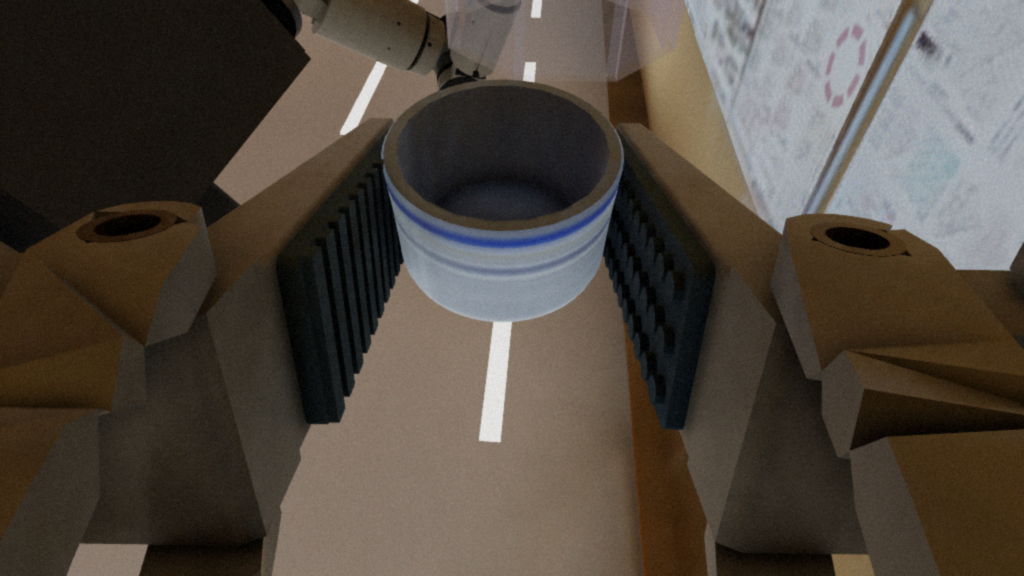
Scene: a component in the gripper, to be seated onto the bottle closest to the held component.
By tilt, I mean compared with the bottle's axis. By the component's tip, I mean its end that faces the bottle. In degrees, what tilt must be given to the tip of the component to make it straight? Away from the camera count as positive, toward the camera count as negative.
+5.1°
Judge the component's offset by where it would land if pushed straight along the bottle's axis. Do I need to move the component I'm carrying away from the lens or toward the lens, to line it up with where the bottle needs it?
I need to move it away from the lens.
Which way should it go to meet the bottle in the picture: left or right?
Right
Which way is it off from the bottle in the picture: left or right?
Left
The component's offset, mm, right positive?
-7.1 mm
